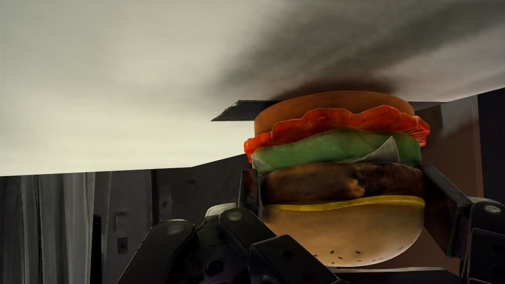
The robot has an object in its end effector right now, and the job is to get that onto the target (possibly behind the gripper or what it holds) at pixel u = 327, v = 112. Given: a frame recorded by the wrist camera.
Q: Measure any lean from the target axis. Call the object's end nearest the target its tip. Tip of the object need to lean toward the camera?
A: Yes
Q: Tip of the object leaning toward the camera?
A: No
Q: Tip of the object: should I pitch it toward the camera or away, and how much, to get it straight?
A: Toward, 8.2°
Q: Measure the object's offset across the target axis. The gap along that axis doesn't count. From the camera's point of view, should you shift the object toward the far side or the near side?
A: The far side
